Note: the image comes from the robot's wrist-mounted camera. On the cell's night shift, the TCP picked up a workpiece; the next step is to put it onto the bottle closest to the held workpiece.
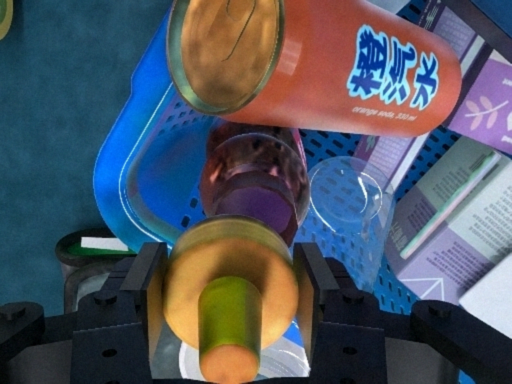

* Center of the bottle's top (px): (253, 224)
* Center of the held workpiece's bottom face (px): (230, 269)
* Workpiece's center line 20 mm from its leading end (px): (230, 303)
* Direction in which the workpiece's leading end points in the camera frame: [-0.05, -0.34, 0.94]
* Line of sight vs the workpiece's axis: 29 deg
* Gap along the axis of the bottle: 34.9 mm
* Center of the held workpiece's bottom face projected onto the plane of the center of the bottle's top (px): (235, 224)
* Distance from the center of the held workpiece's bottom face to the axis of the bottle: 6.9 mm
